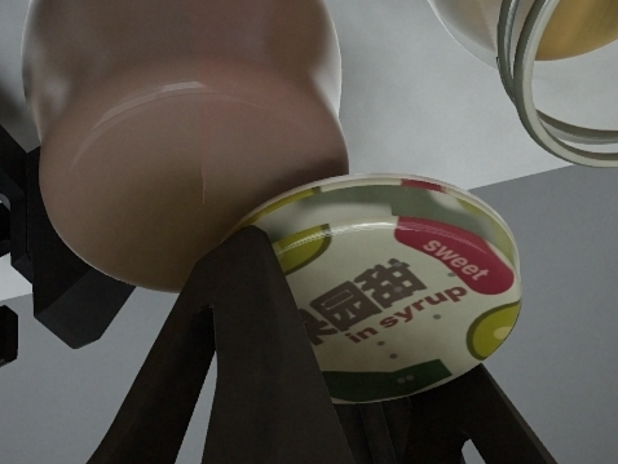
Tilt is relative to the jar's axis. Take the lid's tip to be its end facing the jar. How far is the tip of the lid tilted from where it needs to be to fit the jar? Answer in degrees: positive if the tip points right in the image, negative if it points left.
+6.9°

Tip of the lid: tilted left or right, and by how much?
Right by 6.9°

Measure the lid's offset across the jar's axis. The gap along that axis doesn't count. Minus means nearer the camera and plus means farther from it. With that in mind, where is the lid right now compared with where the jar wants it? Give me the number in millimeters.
+22 mm

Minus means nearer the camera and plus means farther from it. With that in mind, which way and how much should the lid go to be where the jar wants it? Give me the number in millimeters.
-22 mm

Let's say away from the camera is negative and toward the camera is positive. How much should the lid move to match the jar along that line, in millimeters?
+22 mm

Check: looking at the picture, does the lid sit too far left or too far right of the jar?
Too far right

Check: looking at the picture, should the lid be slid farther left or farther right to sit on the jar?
Farther left
